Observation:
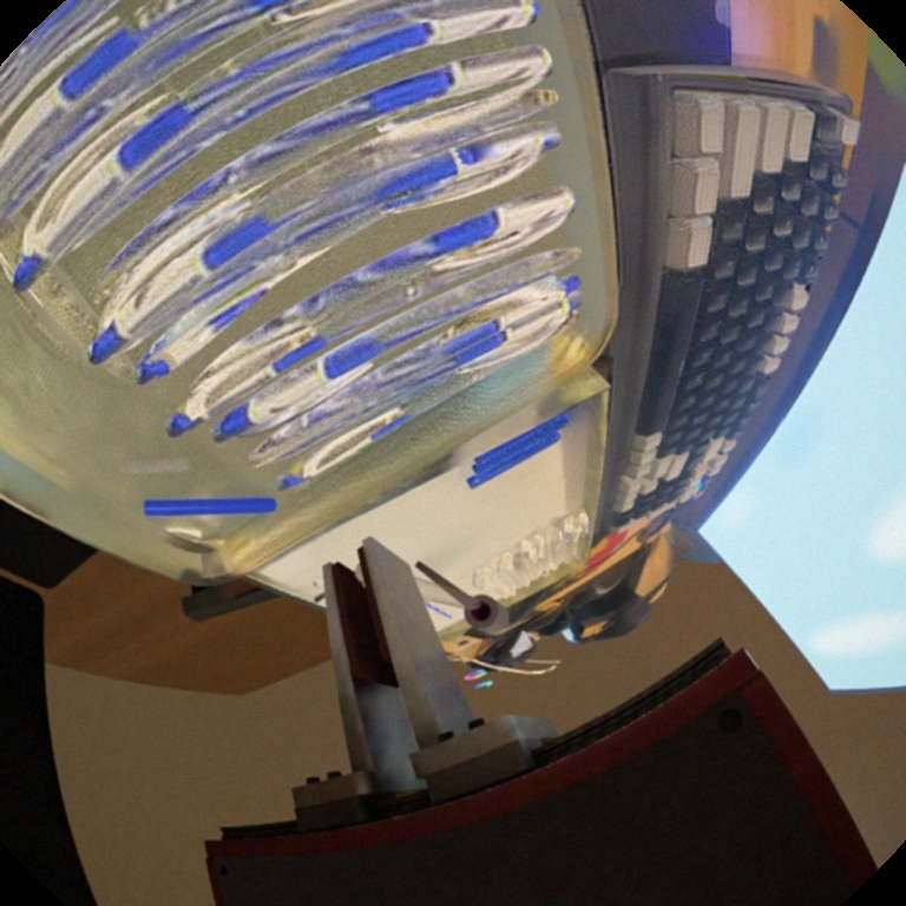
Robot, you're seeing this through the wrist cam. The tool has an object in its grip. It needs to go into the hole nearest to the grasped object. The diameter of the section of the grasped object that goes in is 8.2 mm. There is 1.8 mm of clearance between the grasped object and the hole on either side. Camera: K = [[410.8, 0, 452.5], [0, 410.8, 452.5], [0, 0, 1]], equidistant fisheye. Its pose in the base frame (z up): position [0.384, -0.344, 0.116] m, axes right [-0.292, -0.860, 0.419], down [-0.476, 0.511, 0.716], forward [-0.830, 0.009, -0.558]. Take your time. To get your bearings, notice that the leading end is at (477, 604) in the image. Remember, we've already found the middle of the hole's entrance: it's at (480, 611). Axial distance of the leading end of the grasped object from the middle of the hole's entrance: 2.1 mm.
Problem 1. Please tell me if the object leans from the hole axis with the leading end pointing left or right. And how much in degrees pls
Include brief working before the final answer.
Leading end at (477, 604)
50 mm back along its center line: (448, 596)
If it were straight, that would be at (454, 590)
The difference has a component of 6.7 px left
At about 1.88 px/mm, that's 6.7 / 1.88 = 3.6 mm
Its tail end leans asin(3.6 / 50) = 4° that way, so its leading end points right
Answer: 4 degrees right
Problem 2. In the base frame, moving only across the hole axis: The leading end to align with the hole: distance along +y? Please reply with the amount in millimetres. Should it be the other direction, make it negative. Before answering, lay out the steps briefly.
Move right ≈ 1.3 mm, along [0.00, -0.90, 0.44]
Move toward the bottom of the picture ≈ 4.1 mm, along [0.00, 0.44, 0.90]
y: 1.3 × -0.9 + 4.1 × 0.44 = 0.6 mm
Answer: +0.6
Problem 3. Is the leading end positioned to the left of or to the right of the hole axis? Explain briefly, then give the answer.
Leading end at (477, 604), hole at (480, 611)
Gap along the axis ≈ 2.1 mm
Pushed straight in, it lands at (478, 605)
Its miss has a component of 2.0 px left
Scale that way ≈ 1.56 px/mm
Offset = 2.0 / 1.56 = 1.3 mm
Answer: left
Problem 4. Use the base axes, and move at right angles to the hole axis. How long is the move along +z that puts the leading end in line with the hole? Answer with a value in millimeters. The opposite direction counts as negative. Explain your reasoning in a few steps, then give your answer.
Move right ≈ 1.3 mm, along [0.00, -0.90, 0.44]
Move toward the bottom of the picture ≈ 4.1 mm, along [0.00, 0.44, 0.90]
z: 1.3 × 0.44 + 4.1 × 0.9 = 4.3 mm
Answer: +4.3
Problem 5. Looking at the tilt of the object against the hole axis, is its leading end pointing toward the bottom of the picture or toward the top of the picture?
up
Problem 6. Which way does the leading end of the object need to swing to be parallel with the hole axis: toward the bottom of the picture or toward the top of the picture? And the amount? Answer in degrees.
3 degrees down
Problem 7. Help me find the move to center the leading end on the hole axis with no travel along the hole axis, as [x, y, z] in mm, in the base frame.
[0.0, 0.6, 4.3]
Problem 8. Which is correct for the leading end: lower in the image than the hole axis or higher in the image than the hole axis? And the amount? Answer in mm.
4.1 mm higher
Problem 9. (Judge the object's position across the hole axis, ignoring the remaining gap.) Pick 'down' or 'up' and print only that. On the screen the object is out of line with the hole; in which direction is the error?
up
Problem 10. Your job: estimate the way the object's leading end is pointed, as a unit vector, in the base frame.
[-1.00, -0.09, -0.02]
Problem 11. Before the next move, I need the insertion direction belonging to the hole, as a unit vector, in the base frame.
[-1.00, 0.00, 0.00]
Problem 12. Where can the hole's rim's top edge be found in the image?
(480, 602)
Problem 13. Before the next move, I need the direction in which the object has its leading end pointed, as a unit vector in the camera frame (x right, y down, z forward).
[0.36, 0.42, 0.84]
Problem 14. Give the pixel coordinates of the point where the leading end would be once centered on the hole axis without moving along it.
(480, 610)
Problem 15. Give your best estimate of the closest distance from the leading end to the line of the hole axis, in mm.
4.3
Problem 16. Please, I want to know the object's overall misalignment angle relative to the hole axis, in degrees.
5
